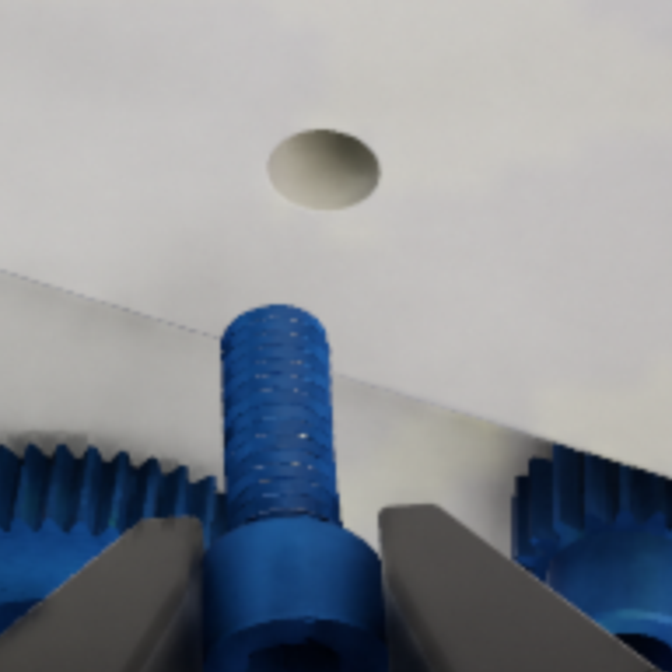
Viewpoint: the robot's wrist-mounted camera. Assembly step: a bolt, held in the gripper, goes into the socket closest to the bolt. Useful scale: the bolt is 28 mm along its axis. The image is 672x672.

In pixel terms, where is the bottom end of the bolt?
(274, 341)
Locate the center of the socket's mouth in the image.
(323, 172)
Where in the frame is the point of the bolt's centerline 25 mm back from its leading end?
(293, 635)
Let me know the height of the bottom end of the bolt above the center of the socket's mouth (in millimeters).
22 mm
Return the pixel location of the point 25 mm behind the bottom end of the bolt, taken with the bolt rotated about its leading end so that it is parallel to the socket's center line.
(247, 632)
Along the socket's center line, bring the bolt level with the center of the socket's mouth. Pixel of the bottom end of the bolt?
(294, 136)
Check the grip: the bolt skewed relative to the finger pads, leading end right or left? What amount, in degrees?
left, 1.3 deg
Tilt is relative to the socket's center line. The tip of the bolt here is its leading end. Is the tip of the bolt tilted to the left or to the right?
The tip is tilted to the left.
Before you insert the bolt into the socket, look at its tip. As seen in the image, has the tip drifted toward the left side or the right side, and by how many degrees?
The left side, 6.9 degrees
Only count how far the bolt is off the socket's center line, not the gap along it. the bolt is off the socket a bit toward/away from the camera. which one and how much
toward, 4 mm
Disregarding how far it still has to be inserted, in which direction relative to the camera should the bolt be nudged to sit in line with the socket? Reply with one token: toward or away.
away
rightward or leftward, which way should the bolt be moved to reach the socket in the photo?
rightward
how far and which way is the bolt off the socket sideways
3 mm left
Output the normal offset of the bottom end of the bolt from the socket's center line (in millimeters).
4 mm
